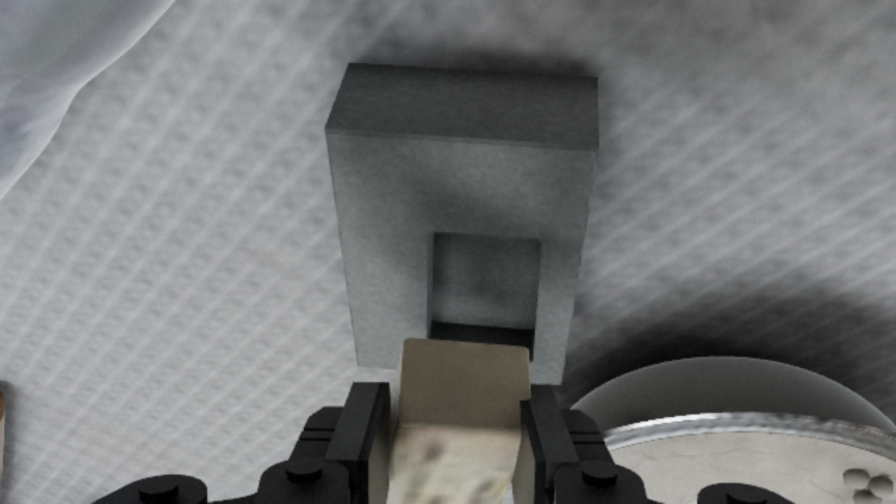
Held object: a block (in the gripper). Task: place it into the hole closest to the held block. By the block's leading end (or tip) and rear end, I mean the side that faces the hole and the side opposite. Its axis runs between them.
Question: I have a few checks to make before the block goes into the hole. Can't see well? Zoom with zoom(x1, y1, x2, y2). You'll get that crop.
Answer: zoom(220, 14, 710, 504)
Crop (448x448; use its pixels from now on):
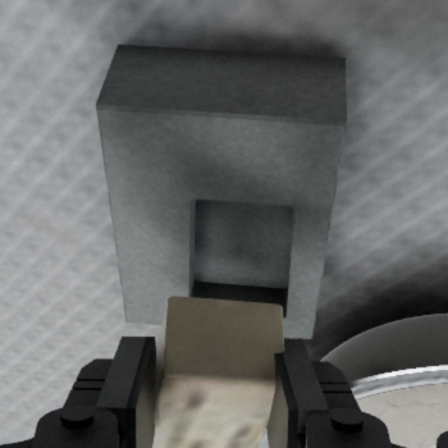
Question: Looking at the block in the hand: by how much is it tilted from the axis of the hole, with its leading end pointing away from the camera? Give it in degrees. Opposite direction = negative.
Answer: -7
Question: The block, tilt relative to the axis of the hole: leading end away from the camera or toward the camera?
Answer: toward
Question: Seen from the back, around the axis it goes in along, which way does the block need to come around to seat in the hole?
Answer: Counterclockwise
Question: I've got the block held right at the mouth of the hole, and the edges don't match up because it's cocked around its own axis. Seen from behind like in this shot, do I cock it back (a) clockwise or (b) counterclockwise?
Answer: b
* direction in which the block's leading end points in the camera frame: [0.02, -0.80, 0.60]
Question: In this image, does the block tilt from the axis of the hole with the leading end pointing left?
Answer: yes
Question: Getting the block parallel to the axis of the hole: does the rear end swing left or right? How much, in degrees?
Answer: left, 6°
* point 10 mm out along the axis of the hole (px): x=235, y=293
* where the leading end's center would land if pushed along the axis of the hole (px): x=224, y=253
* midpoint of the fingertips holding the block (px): x=211, y=394
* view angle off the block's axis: 63°
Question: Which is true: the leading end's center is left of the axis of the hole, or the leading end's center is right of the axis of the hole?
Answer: left
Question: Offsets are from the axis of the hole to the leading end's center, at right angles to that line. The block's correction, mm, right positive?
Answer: 4 mm
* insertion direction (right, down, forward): [0.12, -0.70, 0.70]
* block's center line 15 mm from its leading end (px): x=210, y=410
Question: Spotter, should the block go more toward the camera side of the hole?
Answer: No
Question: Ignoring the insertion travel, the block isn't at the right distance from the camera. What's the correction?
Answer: Move it farther from the camera.
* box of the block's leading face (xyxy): [147, 292, 287, 389]
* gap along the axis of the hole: 28 mm
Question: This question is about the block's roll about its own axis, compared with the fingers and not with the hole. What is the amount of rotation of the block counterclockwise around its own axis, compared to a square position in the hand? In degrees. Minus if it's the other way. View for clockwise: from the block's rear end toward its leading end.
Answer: -7
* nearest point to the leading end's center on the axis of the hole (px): x=228, y=355
